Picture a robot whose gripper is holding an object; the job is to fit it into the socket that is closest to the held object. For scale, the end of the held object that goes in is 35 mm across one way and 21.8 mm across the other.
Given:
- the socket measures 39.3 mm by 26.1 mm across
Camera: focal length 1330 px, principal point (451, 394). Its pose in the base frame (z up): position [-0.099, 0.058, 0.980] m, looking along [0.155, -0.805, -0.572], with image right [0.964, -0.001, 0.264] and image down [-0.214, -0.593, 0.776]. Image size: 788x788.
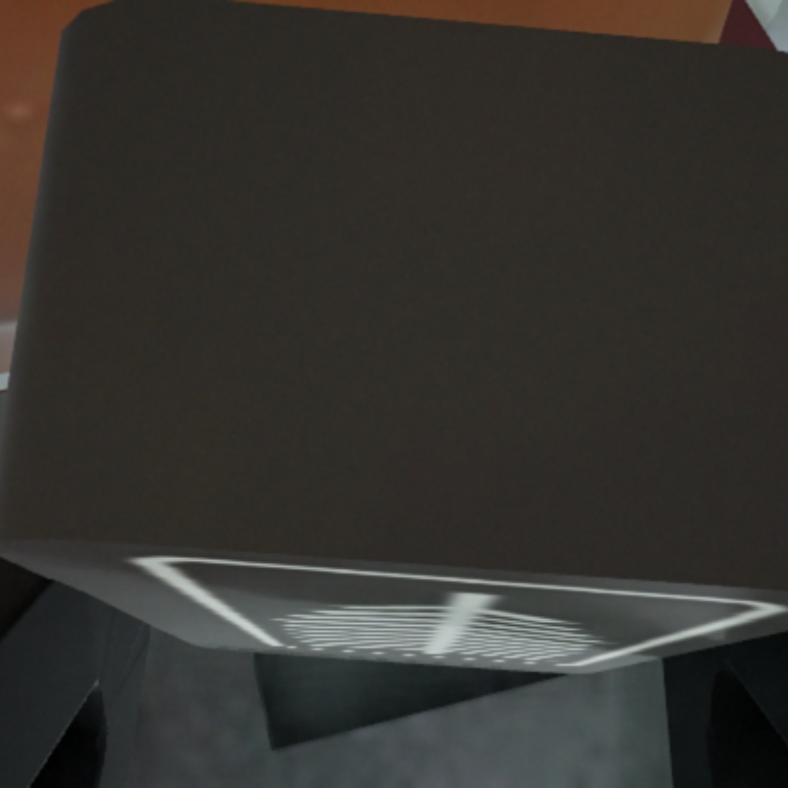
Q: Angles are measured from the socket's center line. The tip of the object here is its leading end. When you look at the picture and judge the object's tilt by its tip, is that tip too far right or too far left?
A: The tip is too far right.
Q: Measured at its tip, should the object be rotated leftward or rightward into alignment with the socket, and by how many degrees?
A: Leftward, 2°
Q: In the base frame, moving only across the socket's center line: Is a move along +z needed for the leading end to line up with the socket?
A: Yes
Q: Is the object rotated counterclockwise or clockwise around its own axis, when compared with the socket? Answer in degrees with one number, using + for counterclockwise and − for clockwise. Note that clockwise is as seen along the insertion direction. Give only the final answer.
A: -18
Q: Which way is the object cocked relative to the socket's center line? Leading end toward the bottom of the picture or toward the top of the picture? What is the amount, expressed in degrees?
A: Up, 7 degrees
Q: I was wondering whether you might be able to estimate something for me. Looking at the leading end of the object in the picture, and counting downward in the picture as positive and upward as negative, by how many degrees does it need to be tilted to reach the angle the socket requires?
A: +7°
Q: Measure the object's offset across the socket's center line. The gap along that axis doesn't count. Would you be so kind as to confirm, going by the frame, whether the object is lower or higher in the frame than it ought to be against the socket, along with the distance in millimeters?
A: Higher, 1.0 mm
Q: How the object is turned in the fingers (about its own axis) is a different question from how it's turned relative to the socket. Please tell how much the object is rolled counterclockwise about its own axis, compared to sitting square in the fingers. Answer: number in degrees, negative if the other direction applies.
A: -1
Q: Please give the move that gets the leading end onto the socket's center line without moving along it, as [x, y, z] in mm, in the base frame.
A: [3.8, -0.6, 1.9]
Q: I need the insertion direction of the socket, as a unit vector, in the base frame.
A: [-0.01, -0.96, -0.28]
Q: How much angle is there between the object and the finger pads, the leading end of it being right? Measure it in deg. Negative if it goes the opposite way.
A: +1
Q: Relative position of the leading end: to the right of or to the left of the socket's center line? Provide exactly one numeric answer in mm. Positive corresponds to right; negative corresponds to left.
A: -4.2
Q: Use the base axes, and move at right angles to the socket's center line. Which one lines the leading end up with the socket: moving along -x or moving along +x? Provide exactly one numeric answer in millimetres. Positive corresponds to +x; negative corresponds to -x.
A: +3.8
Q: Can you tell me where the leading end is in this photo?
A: (403, 543)
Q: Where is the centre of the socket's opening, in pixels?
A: (445, 562)
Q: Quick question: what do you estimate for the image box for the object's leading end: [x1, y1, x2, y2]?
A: [227, 417, 570, 673]
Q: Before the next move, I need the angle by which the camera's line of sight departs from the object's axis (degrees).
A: 8 degrees
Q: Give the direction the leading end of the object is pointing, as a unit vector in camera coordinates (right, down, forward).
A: [-0.05, 0.24, 0.97]
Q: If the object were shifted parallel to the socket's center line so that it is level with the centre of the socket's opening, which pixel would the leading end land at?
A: (401, 551)
